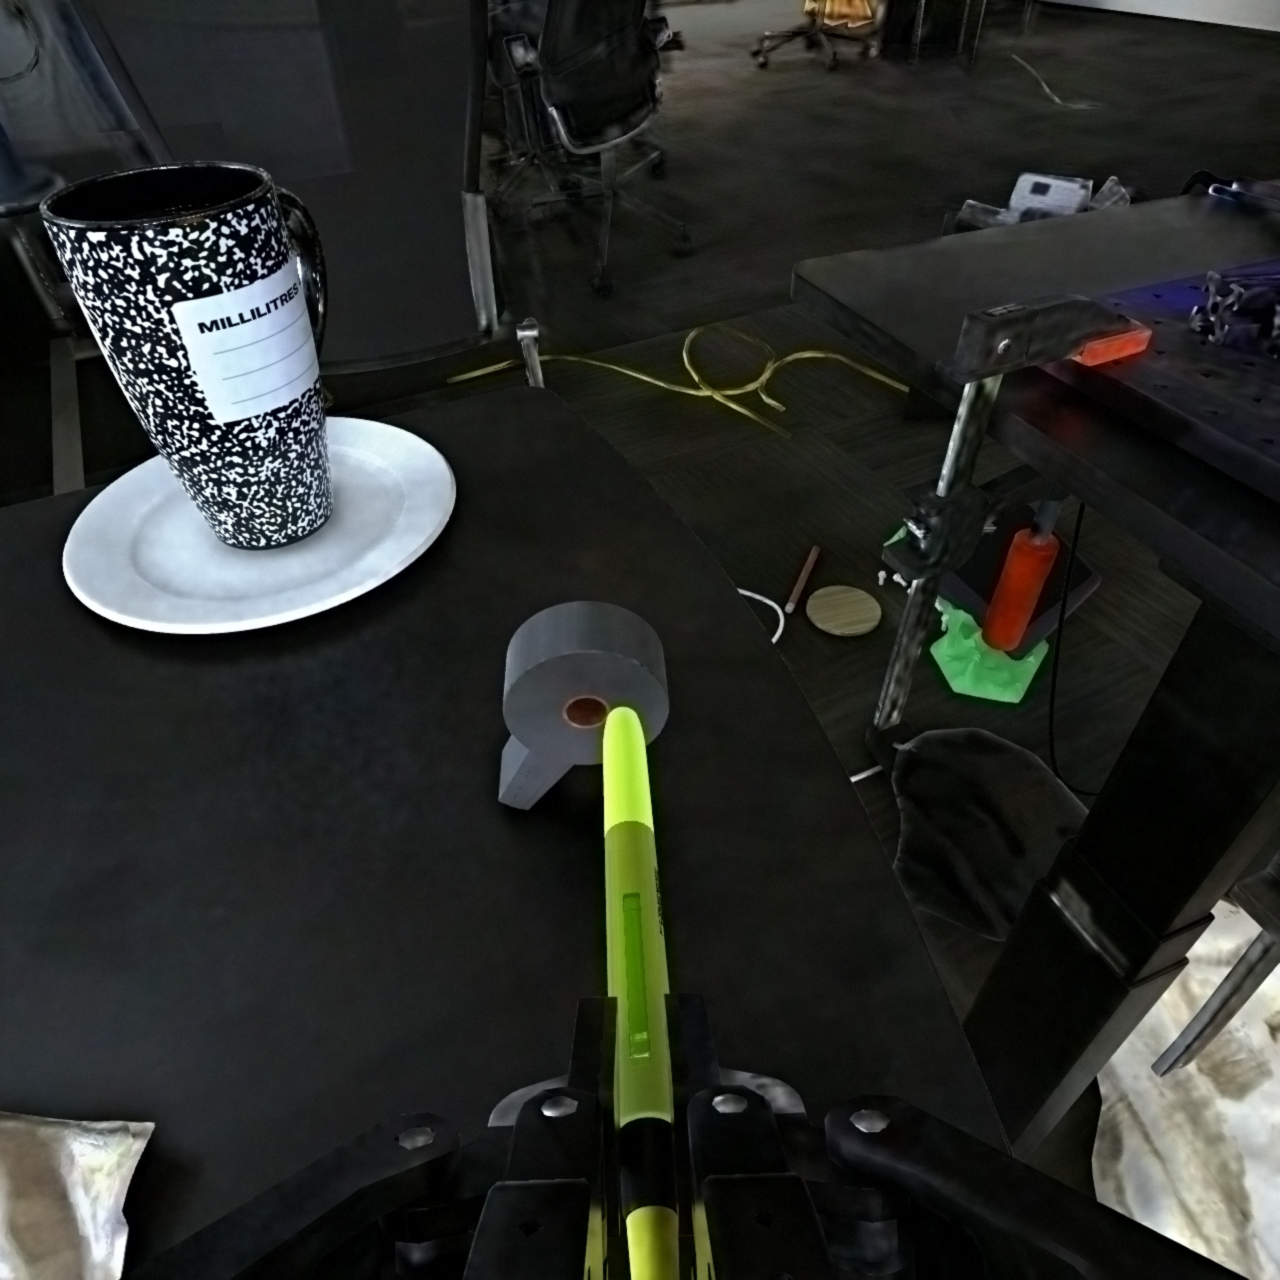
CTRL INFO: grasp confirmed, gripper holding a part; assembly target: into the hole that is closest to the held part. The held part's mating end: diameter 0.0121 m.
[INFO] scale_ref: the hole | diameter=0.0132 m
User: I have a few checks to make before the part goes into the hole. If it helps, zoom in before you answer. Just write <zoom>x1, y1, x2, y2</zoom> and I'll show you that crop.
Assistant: <zoom>450, 520, 760, 830</zoom>
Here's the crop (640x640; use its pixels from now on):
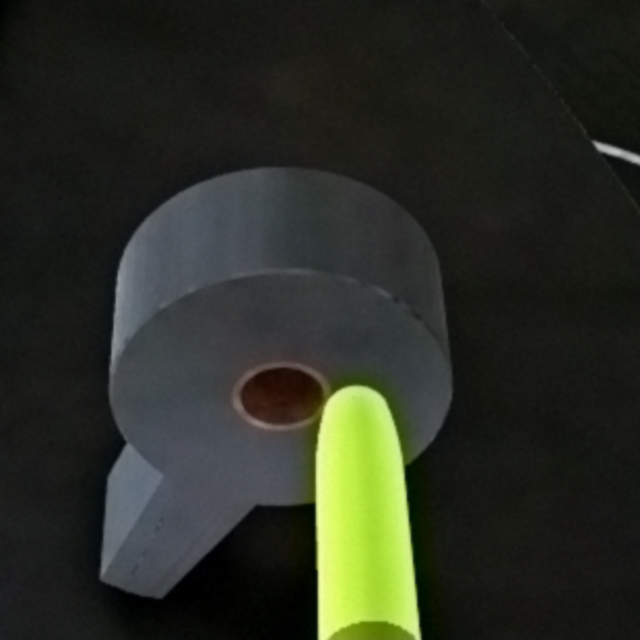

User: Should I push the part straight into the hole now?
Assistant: No. Tilt the part's back end 11.0° to the far side, pivoting on its leading end. Move the part 11.1 mm left and 16.0 mm to the far side. Then slide it straight in.
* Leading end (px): (356, 407)
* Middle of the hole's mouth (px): (282, 396)
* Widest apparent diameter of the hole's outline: 83 px
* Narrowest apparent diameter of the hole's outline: 57 px
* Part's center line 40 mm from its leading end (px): (366, 596)
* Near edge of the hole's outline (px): (280, 367)
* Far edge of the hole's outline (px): (283, 425)
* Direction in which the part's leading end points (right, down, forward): [-0.05, -0.52, 0.85]
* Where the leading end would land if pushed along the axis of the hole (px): (350, 321)
